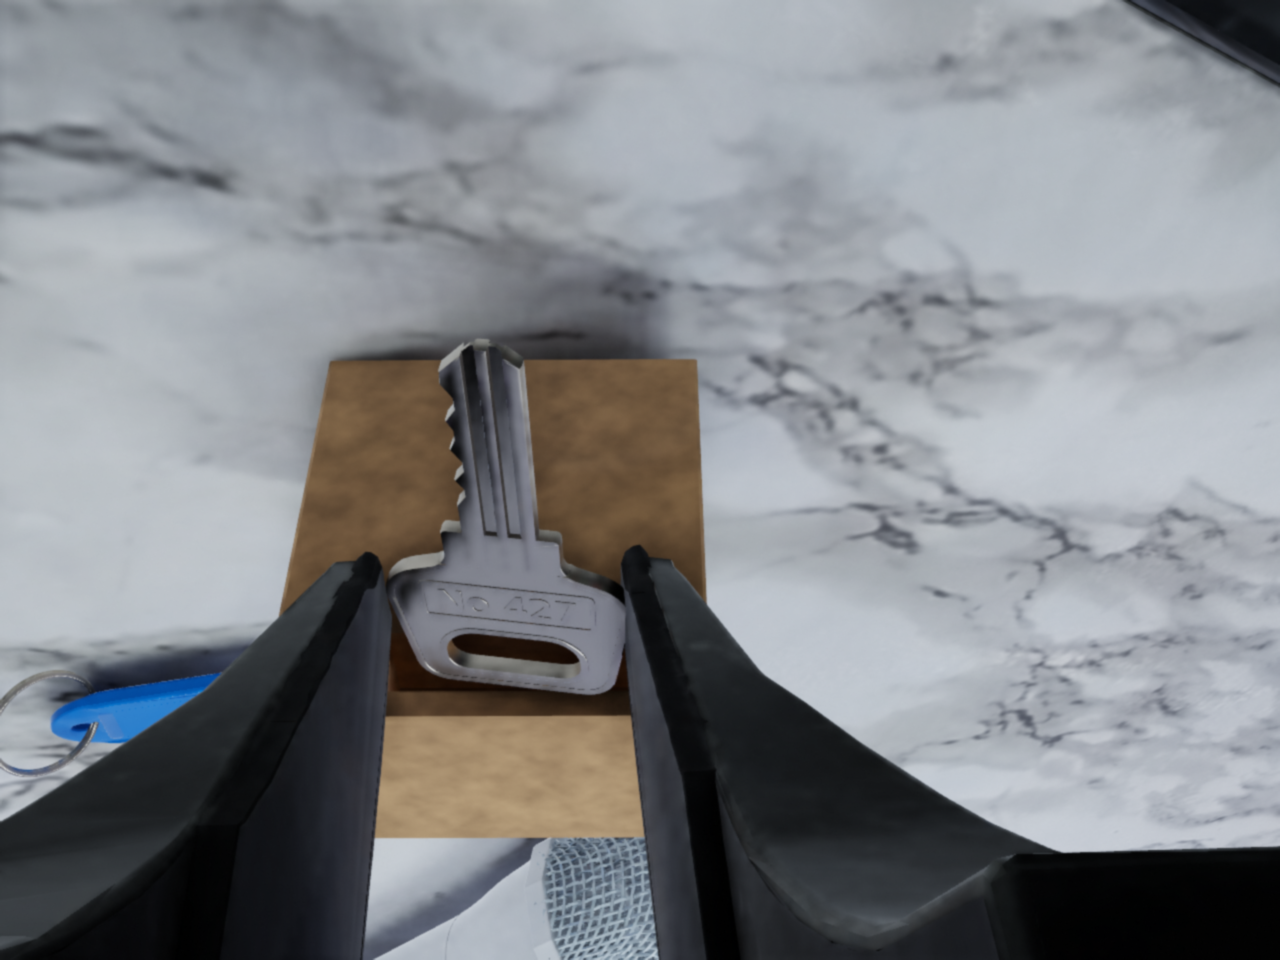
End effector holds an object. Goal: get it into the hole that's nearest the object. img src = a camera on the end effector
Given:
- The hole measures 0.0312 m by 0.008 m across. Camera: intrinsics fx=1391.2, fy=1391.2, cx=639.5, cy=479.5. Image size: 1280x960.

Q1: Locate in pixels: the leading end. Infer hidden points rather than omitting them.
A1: [519, 680]

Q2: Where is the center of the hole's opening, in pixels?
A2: [513, 661]

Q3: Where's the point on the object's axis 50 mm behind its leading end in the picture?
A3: [478, 356]

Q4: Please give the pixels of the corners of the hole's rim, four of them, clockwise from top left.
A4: [382, 632], [647, 631], [648, 690], [374, 691]

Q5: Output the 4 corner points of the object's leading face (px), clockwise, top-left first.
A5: [430, 663], [612, 683], [609, 698], [426, 678]

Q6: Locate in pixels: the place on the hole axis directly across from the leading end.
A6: [511, 651]

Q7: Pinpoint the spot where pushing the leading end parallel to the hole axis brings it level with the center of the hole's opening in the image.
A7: [520, 689]

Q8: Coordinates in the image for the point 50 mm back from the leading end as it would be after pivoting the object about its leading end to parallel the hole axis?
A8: [477, 366]

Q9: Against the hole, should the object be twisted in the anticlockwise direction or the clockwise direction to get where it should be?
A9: anticlockwise

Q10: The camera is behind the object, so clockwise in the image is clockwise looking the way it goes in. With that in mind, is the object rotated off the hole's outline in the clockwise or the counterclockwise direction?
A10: It's rotated off in the clockwise direction.

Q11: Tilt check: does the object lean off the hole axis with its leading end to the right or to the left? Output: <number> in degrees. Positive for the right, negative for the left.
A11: 0

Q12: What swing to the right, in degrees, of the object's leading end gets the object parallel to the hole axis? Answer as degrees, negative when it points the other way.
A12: 0

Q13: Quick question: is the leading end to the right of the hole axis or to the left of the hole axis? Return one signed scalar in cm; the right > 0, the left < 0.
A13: 0.04

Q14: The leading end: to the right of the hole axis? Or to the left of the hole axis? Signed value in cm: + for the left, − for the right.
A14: -0.04

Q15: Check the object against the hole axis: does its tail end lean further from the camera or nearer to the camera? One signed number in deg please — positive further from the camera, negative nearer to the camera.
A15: 1

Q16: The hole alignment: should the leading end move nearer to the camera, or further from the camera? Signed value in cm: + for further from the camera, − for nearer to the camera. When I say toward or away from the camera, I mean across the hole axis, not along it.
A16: 0.40

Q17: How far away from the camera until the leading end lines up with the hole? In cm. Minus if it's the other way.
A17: 0.40

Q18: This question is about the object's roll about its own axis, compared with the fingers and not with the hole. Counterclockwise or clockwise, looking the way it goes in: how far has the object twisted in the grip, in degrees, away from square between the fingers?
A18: clockwise, 11 degrees

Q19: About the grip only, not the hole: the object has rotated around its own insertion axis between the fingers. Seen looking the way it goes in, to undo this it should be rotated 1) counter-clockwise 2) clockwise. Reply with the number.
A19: 1

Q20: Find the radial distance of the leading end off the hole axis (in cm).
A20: 0.40 cm
